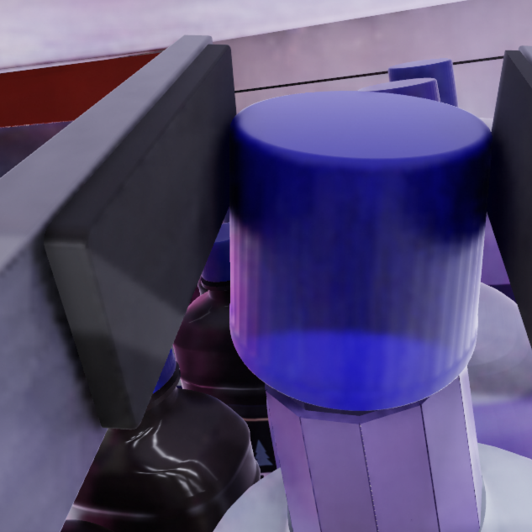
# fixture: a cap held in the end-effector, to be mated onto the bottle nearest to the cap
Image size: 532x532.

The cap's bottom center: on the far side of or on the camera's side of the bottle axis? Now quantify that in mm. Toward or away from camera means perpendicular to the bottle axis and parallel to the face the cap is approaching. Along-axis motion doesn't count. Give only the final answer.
0.1 mm to the camera's side

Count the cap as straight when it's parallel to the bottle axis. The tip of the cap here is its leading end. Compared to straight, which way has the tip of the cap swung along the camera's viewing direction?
Away from the camera

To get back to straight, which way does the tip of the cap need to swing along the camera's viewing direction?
Toward the camera

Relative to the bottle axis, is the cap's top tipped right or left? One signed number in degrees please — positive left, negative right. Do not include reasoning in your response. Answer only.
-10

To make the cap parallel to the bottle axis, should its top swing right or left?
Left

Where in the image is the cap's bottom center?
(352, 311)

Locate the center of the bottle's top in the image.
(360, 345)

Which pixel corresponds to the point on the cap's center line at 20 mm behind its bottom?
(357, 198)

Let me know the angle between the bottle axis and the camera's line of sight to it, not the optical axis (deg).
56

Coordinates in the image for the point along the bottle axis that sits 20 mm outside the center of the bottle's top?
(341, 231)

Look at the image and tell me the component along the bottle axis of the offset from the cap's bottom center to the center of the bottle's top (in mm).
6.2

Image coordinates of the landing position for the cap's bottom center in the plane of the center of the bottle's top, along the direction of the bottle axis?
(358, 346)

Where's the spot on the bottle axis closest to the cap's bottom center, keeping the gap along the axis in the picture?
(354, 310)
